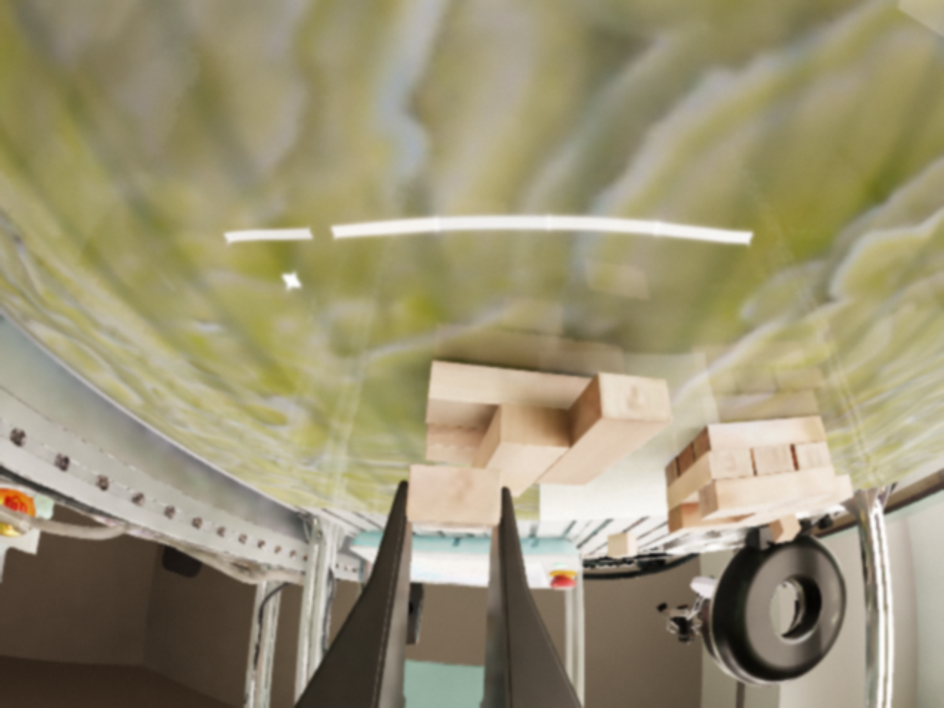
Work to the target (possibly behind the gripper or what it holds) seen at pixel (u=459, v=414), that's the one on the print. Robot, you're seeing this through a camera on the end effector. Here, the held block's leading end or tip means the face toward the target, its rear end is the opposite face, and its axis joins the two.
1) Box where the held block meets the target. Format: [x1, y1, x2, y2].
[420, 350, 610, 540]
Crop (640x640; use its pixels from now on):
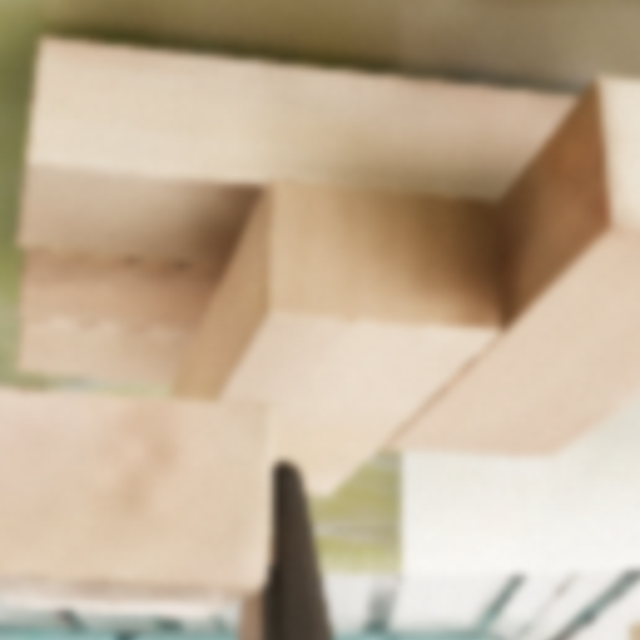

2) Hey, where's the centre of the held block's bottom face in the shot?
(116, 458)

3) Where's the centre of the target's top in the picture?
(132, 219)

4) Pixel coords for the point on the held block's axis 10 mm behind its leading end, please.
(110, 555)

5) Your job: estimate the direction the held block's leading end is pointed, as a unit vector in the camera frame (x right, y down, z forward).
[0.05, -0.90, 0.42]

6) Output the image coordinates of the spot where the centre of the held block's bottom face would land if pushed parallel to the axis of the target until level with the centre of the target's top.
(132, 218)

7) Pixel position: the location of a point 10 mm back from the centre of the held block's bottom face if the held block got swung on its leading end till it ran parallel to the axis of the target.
(109, 553)

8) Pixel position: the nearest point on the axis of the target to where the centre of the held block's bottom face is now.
(115, 459)

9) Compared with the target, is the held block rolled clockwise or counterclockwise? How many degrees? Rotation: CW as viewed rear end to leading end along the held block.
counterclockwise, 5°

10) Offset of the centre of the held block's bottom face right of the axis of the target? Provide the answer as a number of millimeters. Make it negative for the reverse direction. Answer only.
0

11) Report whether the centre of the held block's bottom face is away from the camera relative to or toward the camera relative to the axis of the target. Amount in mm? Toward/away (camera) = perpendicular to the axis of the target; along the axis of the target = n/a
0 mm

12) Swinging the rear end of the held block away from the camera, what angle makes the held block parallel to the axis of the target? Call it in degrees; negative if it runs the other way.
-6

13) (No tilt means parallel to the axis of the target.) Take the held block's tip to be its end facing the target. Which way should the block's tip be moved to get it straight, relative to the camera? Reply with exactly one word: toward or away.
away

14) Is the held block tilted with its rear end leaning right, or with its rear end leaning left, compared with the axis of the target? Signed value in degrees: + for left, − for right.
-1
